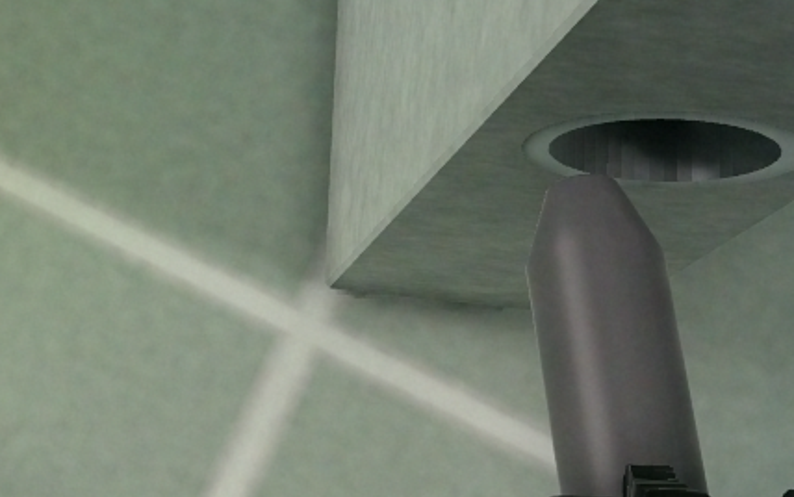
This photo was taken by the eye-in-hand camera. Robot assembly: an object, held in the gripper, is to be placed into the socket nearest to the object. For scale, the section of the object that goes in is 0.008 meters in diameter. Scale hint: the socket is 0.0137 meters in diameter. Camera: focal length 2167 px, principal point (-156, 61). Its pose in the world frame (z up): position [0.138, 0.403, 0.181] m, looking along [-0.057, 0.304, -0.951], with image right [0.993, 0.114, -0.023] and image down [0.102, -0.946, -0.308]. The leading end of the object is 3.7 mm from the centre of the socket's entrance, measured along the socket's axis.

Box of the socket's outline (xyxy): [548, 118, 781, 181]
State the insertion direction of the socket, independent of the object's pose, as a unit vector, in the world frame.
[0.00, 1.00, 0.00]
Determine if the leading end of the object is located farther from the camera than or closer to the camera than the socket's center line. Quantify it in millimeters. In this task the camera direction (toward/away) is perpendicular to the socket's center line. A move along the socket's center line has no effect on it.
5.0 mm closer
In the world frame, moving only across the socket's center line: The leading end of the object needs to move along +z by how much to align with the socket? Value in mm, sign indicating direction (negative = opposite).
-3.3
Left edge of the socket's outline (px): (548, 149)
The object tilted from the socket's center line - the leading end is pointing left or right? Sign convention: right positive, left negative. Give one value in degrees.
-9
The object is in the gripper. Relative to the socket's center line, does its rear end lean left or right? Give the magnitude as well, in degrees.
9° right
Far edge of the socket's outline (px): (661, 181)
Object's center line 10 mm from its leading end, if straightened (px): (579, 345)
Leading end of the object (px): (581, 184)
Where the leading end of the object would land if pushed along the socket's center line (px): (582, 127)
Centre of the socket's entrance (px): (662, 151)
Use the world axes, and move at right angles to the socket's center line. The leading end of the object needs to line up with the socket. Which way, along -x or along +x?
+x
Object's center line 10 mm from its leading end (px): (607, 341)
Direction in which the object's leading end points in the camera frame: [-0.01, -0.90, 0.43]
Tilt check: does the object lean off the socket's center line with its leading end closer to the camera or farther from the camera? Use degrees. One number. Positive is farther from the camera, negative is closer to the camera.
5
